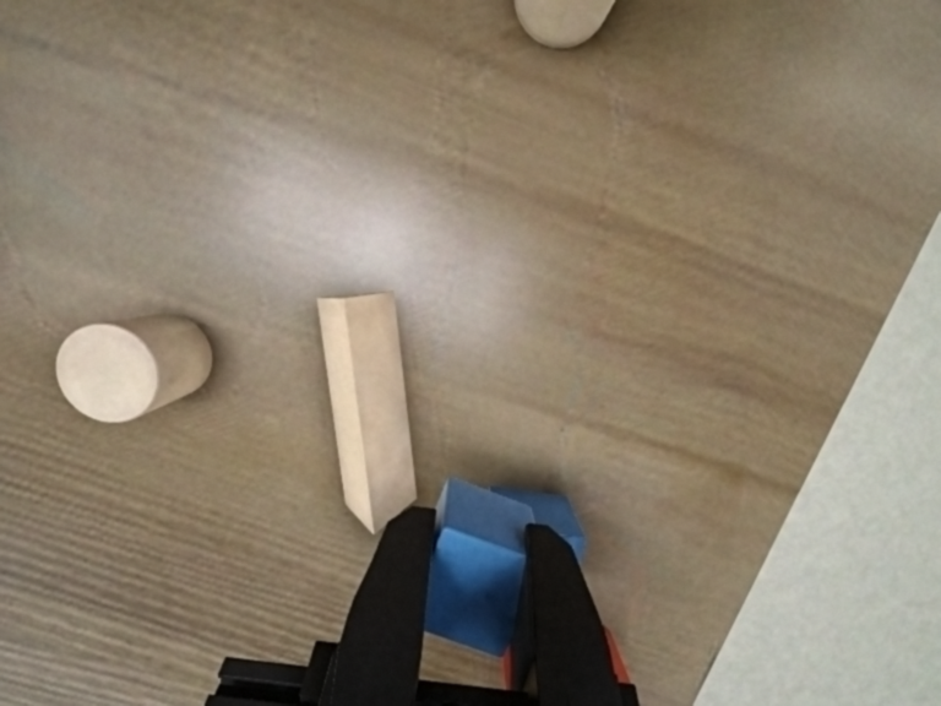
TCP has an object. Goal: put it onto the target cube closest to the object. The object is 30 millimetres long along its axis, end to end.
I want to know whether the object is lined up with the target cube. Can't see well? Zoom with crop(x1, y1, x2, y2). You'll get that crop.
crop(220, 306, 620, 706)
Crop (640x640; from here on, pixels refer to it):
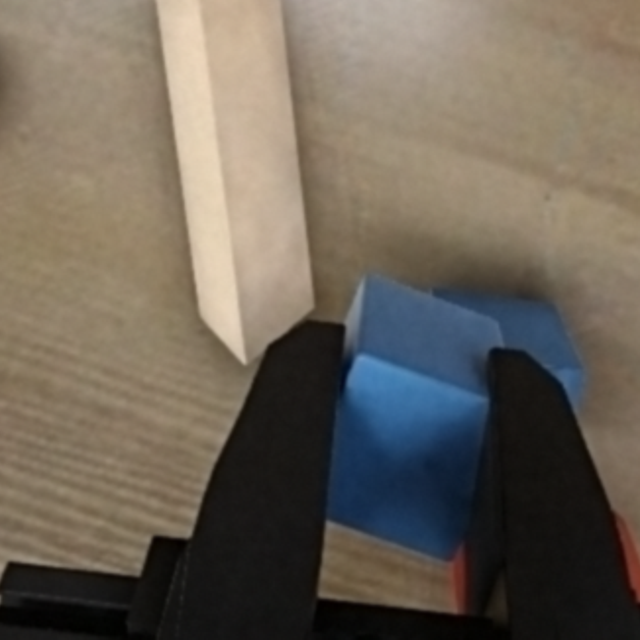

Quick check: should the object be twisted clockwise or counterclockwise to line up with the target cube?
counterclockwise

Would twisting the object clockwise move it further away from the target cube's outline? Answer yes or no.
Yes

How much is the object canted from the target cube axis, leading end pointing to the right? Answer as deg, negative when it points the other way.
0

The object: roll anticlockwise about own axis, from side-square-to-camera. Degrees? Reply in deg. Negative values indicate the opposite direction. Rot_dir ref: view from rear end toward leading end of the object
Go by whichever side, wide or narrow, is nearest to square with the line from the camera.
-23

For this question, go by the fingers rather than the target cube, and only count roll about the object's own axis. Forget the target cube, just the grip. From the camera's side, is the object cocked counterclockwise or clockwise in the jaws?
clockwise

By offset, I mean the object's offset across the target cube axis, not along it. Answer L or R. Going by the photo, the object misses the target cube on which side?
L

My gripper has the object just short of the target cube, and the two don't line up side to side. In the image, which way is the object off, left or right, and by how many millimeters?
Left, 16.3 mm

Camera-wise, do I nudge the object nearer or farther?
farther
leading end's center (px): x=404, y=359
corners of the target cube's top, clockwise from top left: x=438, y=350, x=587, y=370, x=558, y=507, x=414, y=489
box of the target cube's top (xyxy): [414, 350, 587, 507]
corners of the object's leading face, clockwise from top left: x=365, y=269, x=499, y=319, x=442, y=446, x=312, y=399
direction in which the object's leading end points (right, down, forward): [0.00, -0.17, 0.99]
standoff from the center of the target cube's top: 0.8 mm
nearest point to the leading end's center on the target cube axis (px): x=500, y=433
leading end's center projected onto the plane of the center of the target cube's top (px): x=404, y=357
